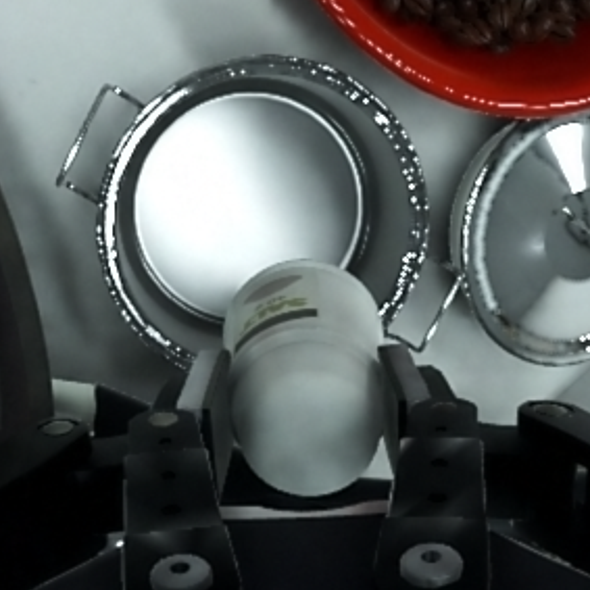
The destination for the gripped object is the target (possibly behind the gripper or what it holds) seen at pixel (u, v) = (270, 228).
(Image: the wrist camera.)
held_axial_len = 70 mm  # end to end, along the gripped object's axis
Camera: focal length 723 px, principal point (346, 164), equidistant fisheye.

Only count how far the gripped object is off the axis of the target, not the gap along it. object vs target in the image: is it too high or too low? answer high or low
low
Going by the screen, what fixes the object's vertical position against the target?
Bring it higher
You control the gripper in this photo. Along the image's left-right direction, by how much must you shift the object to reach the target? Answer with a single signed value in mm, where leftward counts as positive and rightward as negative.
+7.7 mm
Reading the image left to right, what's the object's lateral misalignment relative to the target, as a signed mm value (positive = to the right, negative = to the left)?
+7.7 mm
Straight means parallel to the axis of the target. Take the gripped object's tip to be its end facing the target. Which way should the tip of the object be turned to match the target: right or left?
Left
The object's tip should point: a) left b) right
a
